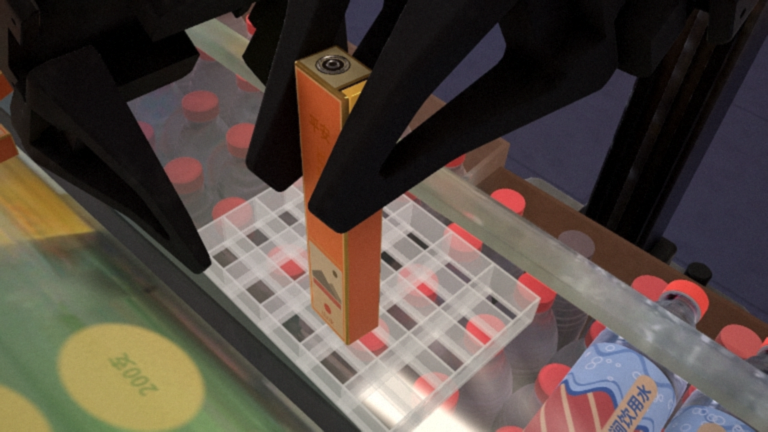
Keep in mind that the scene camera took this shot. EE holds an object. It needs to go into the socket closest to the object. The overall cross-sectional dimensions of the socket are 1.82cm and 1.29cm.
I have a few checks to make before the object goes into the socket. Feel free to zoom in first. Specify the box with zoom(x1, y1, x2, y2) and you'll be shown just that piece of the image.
zoom(180, 152, 460, 432)
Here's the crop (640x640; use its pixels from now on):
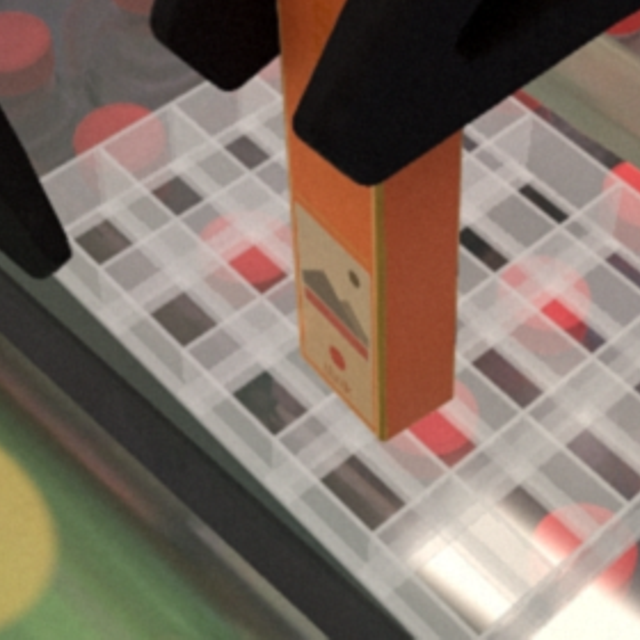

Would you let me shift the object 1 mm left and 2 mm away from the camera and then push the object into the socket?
Not yet. Swing the object's upper end 2° right and 3° toward the camera, pivoting on its leading end. Twist it 6° counterclockwise, as seen from its upper end. Then make that move, and guide it straight in.

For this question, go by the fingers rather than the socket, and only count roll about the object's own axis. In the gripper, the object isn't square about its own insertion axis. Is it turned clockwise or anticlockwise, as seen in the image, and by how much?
clockwise, 8°

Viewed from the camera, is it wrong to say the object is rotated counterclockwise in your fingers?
Yes

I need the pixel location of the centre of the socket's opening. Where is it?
[362, 455]

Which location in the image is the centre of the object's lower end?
[376, 377]

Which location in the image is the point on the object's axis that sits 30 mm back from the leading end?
[373, 209]

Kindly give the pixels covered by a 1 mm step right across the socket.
7.6

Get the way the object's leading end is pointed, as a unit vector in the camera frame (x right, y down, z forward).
[-0.03, 0.72, 0.70]

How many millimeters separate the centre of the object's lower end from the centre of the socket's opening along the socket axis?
20 mm

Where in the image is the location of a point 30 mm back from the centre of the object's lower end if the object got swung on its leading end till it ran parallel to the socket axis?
[384, 219]

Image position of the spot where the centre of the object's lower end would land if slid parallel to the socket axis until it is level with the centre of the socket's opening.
[372, 465]
